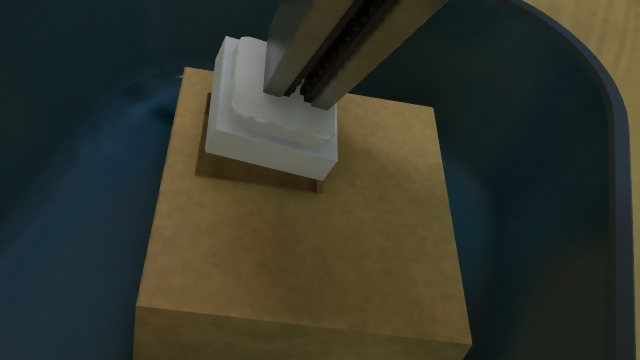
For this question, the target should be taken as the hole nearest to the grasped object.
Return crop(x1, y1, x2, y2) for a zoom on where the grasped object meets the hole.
crop(170, 20, 390, 240)
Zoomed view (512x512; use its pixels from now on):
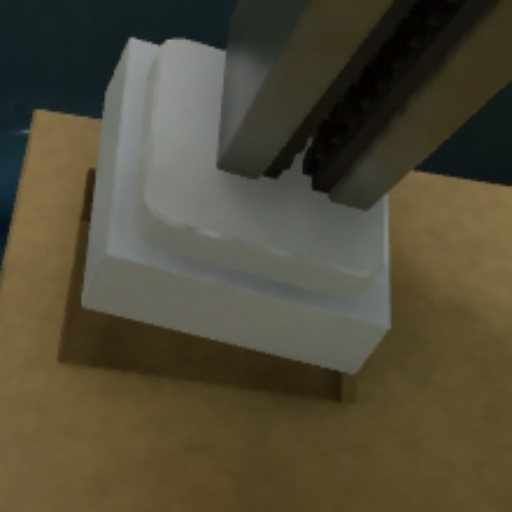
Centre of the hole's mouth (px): (216, 280)
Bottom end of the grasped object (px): (227, 231)
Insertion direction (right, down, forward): [-0.21, 0.69, 0.70]
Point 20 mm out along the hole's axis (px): (244, 146)
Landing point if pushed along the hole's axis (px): (217, 281)

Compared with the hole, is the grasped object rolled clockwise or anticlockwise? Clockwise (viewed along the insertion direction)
Anticlockwise

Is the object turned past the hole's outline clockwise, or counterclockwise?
counterclockwise

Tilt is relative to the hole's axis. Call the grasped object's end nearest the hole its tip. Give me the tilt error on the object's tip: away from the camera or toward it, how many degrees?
Away from the camera, 7°

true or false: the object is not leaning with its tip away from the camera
false

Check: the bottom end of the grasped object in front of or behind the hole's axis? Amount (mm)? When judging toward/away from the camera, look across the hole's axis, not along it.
0.0 mm

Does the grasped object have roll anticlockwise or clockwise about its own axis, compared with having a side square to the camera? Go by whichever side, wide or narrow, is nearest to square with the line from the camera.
Anticlockwise

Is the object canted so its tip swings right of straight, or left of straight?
Left

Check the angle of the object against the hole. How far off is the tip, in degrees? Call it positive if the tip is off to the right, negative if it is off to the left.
-12°
